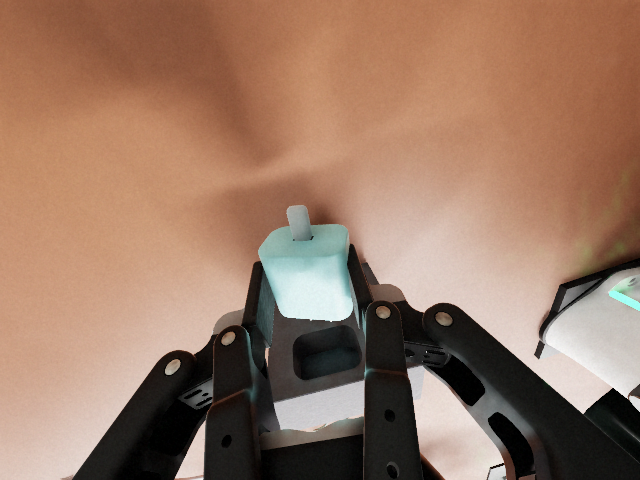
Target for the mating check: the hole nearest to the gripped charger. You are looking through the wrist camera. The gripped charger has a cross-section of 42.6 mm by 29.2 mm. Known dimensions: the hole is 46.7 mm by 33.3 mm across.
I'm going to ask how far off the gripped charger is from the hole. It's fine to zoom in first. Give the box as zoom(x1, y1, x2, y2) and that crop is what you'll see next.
zoom(170, 170, 460, 460)
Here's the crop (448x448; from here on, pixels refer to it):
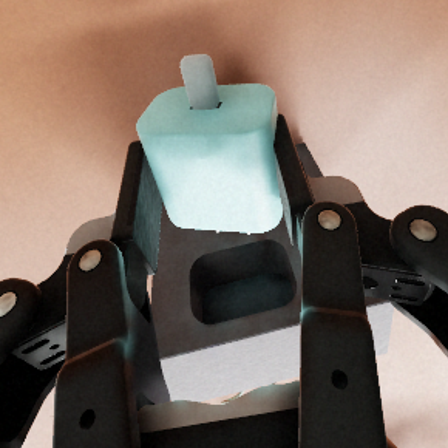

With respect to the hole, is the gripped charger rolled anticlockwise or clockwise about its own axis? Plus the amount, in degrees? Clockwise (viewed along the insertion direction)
21 deg clockwise

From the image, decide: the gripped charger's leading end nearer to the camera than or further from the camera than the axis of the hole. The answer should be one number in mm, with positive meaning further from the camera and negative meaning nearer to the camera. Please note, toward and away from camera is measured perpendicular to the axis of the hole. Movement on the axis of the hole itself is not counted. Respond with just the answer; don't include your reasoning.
+0.7

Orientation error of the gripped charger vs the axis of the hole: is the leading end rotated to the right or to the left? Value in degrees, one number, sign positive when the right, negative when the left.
-1

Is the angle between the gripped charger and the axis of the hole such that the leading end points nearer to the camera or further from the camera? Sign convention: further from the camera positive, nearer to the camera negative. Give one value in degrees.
0

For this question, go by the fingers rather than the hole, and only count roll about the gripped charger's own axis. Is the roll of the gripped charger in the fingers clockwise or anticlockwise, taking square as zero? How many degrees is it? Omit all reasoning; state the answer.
16 deg clockwise

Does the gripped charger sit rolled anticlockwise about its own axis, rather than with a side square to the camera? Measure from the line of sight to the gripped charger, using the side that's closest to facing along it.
no
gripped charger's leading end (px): [234, 227]
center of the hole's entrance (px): [240, 278]
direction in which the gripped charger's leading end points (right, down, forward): [0.16, 0.85, 0.51]
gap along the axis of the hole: 32.3 mm
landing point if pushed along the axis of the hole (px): [246, 275]
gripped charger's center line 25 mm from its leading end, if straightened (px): [223, 182]
